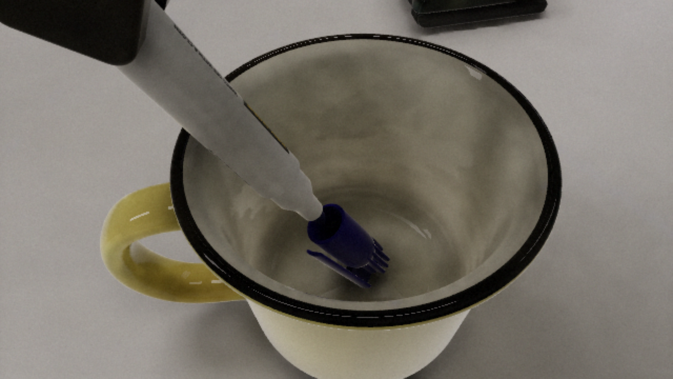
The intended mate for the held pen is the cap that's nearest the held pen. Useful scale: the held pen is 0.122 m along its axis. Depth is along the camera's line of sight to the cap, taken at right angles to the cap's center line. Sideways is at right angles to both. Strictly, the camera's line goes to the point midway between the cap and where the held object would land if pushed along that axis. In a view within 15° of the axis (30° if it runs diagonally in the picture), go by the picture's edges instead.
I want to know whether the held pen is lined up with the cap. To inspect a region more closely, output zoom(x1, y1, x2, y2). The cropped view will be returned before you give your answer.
zoom(290, 160, 400, 270)
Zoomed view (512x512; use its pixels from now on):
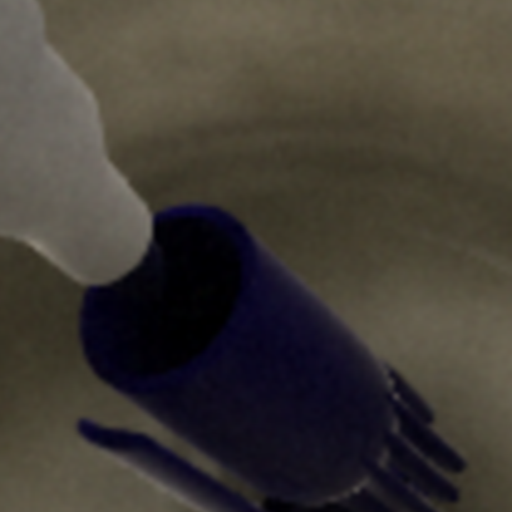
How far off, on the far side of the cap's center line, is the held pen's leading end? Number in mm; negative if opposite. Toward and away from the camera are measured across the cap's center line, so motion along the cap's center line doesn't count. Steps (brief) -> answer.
Leading end at (158, 290), cap at (164, 294)
Gap along the axis ≈ 0.8 mm
Pushed straight in, it lands at (164, 295)
Its miss has a component of 0.5 px to the near side
Scale that way ≈ 9.8 px/mm
Offset = 0.5 / 9.8 = 0.1 mm
=> -0.1
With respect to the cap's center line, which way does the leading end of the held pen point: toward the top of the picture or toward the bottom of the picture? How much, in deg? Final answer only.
4° down
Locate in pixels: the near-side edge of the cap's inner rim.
(216, 337)
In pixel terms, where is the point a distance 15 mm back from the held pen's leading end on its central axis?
(53, 186)
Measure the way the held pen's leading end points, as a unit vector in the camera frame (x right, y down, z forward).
[0.45, 0.53, 0.72]
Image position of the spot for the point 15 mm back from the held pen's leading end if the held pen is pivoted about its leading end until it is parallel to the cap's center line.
(40, 194)
